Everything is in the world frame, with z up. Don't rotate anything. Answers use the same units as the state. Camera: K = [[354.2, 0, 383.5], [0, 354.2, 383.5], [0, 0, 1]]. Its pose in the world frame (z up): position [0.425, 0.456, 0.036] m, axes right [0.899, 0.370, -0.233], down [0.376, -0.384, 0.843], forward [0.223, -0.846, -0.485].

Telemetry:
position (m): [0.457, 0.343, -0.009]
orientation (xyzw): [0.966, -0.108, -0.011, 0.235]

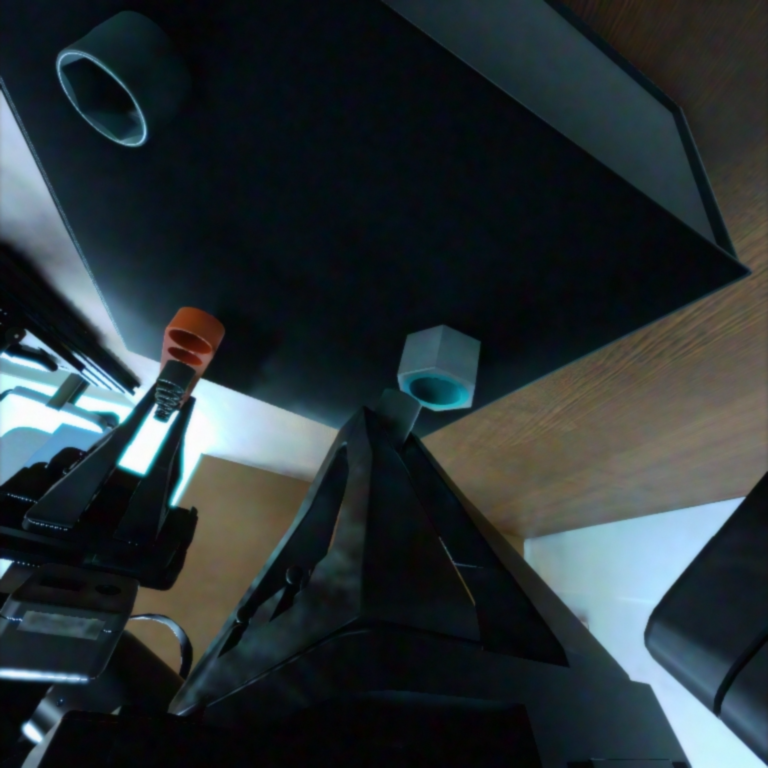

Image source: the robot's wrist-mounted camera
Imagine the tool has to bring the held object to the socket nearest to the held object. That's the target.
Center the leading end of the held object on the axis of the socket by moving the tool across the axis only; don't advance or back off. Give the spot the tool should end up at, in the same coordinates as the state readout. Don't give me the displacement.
[0.468, 0.343, -0.009]

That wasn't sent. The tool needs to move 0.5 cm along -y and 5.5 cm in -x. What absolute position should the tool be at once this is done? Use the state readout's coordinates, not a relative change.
[0.402, 0.338, -0.009]
